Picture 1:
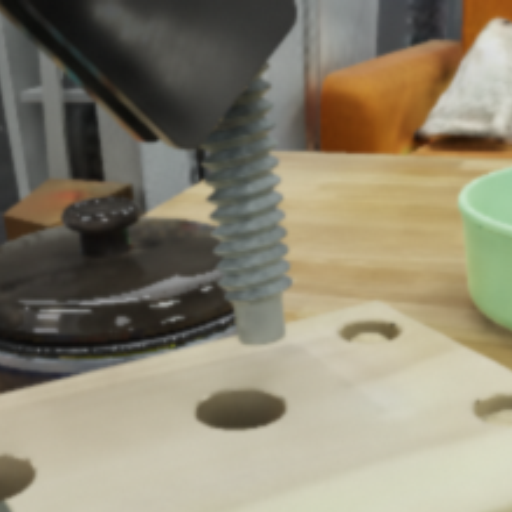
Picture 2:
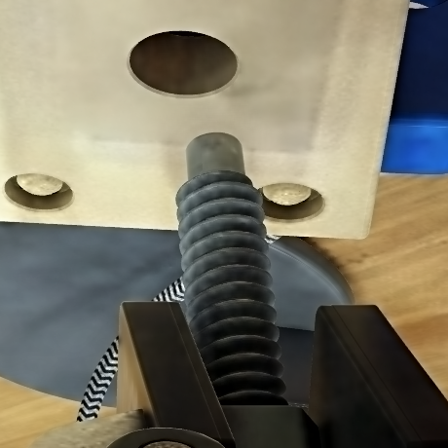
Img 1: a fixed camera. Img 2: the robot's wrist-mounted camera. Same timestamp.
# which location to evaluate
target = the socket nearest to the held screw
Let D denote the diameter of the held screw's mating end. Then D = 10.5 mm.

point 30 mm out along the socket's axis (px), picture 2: (165, 265)
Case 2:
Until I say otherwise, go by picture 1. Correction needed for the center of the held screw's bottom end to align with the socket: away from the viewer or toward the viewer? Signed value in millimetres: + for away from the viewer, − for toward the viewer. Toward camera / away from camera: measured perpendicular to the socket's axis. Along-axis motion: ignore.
-6.8
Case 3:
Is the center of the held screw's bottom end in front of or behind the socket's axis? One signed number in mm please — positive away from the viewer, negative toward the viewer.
6.8
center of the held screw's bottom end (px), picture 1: (262, 339)
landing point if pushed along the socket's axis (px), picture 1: (264, 387)
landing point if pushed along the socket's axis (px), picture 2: (216, 96)
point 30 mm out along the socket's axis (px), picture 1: (228, 208)
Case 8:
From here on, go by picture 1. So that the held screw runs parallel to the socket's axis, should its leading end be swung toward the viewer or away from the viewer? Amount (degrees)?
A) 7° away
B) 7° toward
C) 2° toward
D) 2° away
A
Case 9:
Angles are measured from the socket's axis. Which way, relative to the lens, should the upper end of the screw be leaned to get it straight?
Toward the lens
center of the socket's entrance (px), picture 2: (183, 65)
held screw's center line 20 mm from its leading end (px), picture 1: (245, 204)
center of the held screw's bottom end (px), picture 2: (213, 146)
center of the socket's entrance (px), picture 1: (240, 408)
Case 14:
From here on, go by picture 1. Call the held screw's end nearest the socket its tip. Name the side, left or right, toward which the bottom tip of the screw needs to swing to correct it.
left
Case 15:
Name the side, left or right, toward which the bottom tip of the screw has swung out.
right
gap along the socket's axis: 8.2 mm
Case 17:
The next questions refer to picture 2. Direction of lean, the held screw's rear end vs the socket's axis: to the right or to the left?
right
